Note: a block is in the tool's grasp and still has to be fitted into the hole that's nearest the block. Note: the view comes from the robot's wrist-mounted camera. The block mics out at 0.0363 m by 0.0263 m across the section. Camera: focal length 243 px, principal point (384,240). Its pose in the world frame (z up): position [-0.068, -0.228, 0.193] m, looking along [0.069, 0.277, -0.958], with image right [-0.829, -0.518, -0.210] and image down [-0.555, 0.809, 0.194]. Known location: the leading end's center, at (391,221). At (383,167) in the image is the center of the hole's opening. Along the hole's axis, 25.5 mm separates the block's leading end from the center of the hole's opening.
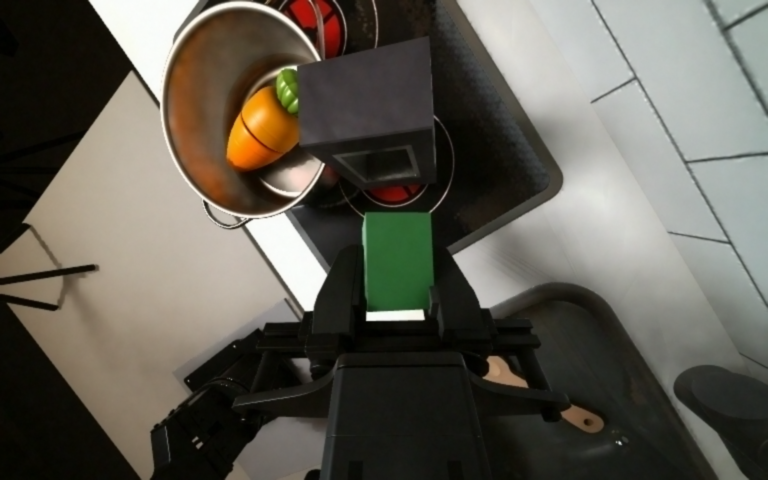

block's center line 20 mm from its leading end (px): (392,264)
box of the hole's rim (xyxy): [340, 148, 416, 180]
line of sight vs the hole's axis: 72 degrees
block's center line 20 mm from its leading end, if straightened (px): (393,263)
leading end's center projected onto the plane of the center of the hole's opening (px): (389,167)
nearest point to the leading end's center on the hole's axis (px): (385,221)
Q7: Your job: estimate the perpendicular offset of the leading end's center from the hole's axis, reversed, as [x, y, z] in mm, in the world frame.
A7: [2.6, 1.9, 0.0]
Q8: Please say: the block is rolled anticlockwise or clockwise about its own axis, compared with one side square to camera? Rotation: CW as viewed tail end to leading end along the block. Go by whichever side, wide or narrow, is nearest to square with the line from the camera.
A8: clockwise
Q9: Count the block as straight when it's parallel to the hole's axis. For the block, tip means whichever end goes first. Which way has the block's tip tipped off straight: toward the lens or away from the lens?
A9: Away from the lens, by 5°.
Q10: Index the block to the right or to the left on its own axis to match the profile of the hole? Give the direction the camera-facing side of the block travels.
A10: left
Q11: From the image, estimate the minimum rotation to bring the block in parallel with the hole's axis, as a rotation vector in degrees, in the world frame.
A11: [-4, -3, 0]
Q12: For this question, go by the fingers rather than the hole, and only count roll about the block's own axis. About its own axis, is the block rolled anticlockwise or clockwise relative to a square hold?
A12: clockwise
